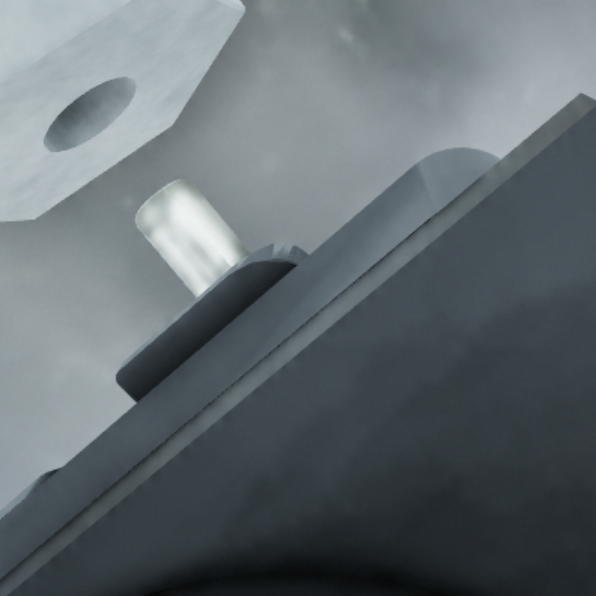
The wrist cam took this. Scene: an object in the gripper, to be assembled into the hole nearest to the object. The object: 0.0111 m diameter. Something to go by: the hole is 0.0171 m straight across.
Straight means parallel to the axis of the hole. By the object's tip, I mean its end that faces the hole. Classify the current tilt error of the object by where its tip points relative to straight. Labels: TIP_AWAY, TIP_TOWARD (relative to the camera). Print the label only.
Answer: TIP_TOWARD
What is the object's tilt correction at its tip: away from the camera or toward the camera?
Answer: The tip needs 4° away from the camera.
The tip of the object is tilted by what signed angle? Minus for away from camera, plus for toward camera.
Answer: +4°
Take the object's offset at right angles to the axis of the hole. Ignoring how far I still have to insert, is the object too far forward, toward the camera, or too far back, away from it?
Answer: It's too far back.
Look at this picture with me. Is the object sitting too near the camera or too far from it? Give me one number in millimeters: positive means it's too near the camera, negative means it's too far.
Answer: -5 mm
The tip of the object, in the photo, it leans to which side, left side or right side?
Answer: left
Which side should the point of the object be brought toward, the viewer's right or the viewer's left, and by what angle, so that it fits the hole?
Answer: The viewer's right, 2°
